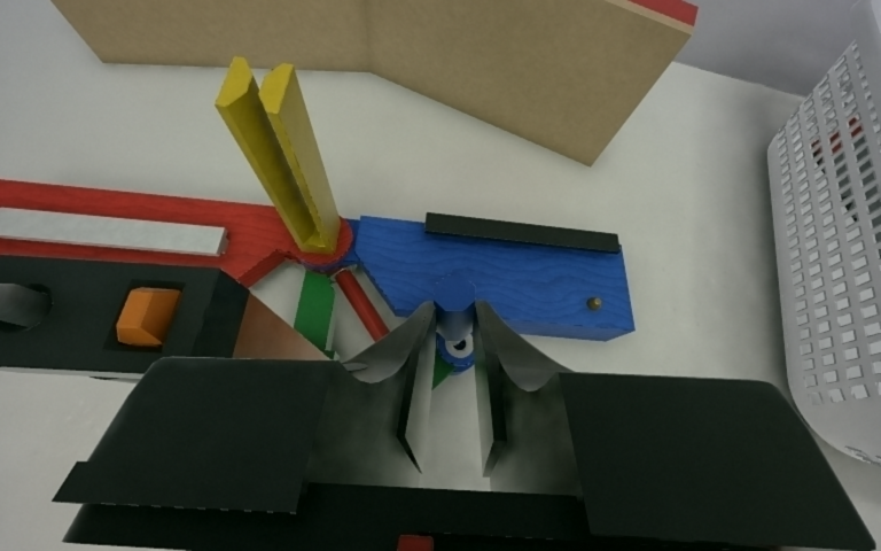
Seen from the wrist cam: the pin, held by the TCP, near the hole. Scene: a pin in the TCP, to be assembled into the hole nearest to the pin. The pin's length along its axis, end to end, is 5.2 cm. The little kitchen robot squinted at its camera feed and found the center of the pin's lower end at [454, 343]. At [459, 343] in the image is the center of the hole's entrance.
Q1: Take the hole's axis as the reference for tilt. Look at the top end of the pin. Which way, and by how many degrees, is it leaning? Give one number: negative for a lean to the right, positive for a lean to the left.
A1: +8°
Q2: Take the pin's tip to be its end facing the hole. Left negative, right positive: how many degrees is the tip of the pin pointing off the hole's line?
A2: 8°
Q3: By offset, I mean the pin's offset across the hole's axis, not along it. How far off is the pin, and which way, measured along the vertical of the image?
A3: 2.4 mm toward the bottom
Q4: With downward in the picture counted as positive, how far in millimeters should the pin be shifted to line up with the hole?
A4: -2.4 mm
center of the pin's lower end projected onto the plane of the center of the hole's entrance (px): [451, 347]
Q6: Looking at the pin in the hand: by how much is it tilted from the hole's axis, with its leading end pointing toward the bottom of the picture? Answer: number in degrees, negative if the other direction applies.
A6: 10
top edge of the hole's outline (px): [459, 335]
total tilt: 13°
